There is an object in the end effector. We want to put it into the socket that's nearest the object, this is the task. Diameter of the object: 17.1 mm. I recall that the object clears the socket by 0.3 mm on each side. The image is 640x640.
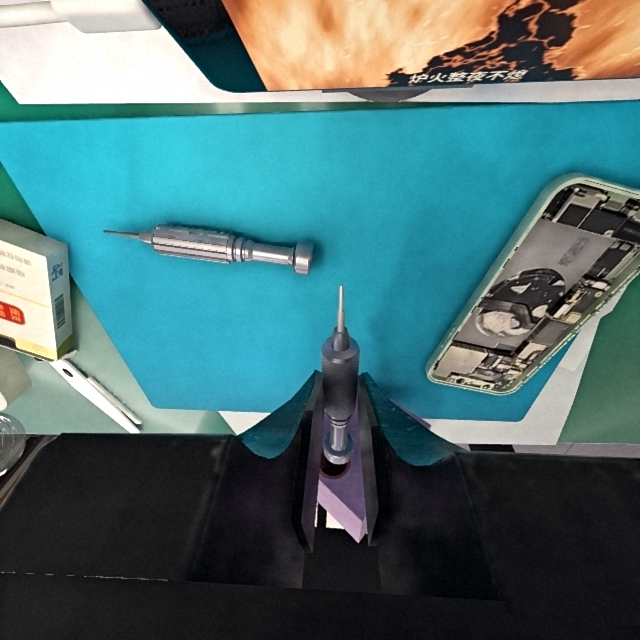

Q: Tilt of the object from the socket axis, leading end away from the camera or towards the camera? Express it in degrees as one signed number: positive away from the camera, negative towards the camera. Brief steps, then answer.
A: If it were straight, the object would be seen about 27° from end-on
It's seen about 28° from end-on
Its back end leans 28 - 27 = 1° away from the camera, so its leading end points towards the camera
Answer: -1

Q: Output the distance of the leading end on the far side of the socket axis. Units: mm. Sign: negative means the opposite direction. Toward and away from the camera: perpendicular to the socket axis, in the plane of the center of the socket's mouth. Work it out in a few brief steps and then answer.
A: Leading end at [338, 450], socket at [332, 461]
Gap along the axis ≈ 17.8 mm
Pushed straight in, it lands at [338, 464]
Its miss has a component of 3.4 px towards the camera
Scale that way ≈ 1.61 px/mm
Offset = 3.4 / 1.61 = 2.1 mm
Answer: -2.1

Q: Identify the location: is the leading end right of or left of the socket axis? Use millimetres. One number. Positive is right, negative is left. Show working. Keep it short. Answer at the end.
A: Leading end at [338, 450], socket at [332, 461]
Gap along the axis ≈ 17.8 mm
Pushed straight in, it lands at [338, 464]
Its miss has a component of 5.4 px right
Scale that way ≈ 1.62 px/mm
Offset = 5.4 / 1.62 = 3.3 mm
Answer: 3.3

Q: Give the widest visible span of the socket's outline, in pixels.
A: 29 px

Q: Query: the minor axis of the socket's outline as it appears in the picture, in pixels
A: 28 px

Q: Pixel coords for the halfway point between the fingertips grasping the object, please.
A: [339, 370]

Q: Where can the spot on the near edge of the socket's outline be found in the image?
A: [332, 476]

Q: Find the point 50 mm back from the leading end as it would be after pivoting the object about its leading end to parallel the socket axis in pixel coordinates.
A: [339, 397]
